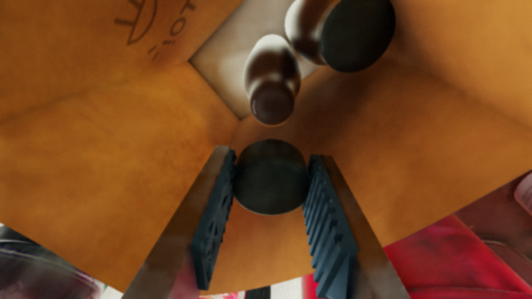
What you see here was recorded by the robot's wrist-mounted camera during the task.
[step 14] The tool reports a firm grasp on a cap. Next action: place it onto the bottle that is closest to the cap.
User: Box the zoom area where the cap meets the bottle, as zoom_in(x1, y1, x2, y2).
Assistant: zoom_in(190, 60, 360, 230)
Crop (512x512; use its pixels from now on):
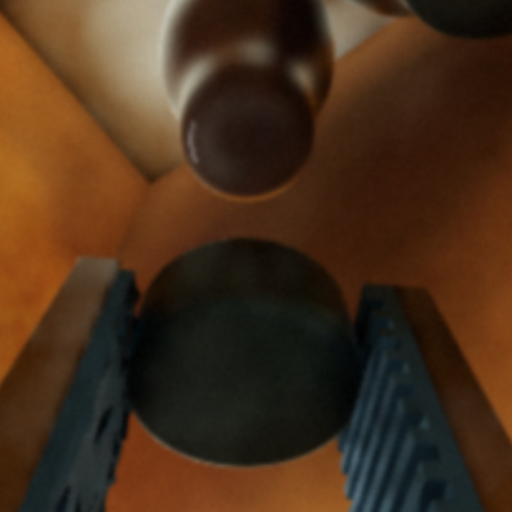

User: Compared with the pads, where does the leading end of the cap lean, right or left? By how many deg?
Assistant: 2° left

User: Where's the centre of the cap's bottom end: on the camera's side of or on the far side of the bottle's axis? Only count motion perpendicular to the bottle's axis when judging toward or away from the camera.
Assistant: far side

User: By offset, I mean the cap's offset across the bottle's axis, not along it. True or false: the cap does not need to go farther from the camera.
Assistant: True

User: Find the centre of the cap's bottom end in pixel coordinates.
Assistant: (243, 323)

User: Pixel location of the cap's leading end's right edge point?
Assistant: (347, 324)

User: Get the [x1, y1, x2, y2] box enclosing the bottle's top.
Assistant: [190, 92, 303, 197]

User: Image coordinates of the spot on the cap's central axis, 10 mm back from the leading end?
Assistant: (244, 370)

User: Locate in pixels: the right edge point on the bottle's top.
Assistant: (303, 148)

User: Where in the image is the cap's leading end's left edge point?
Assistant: (140, 322)

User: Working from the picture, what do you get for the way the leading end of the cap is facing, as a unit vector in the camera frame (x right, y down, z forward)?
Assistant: [0.01, -0.57, 0.82]

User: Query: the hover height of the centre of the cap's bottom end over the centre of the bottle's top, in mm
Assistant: 34

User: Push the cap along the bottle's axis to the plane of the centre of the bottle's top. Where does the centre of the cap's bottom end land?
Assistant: (245, 212)
